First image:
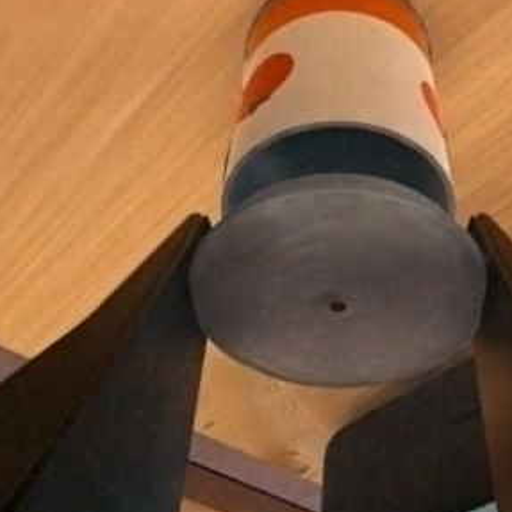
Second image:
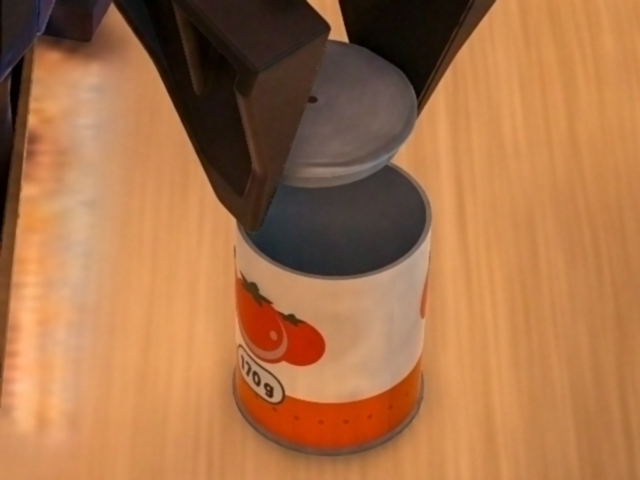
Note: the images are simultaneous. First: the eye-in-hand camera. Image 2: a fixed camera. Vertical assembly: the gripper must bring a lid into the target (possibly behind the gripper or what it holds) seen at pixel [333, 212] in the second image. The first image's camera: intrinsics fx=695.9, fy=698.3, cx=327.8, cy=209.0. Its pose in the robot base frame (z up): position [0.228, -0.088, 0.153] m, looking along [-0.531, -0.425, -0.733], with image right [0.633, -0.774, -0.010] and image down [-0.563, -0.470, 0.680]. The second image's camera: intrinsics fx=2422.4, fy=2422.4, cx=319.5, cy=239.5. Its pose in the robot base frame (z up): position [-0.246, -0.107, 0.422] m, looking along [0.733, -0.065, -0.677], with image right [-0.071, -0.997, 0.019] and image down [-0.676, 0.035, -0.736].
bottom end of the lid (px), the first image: (337, 270)
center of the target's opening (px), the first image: (337, 216)
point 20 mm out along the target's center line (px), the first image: (337, 298)
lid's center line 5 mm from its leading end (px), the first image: (337, 294)
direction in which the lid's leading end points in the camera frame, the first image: [0.02, -0.68, 0.73]
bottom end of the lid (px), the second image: (311, 126)
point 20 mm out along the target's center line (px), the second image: (335, 144)
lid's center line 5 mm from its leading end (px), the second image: (312, 109)
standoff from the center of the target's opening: 20.5 mm
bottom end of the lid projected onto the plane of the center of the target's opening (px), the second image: (310, 196)
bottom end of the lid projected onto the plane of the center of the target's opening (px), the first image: (337, 186)

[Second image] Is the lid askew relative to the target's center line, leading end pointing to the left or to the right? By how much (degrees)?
0°

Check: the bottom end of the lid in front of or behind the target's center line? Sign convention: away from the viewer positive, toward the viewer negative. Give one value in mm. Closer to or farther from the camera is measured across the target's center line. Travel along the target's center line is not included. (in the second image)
5.4

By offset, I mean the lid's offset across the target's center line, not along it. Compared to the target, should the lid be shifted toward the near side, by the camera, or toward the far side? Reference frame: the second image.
Toward the near side, 5.4 mm.
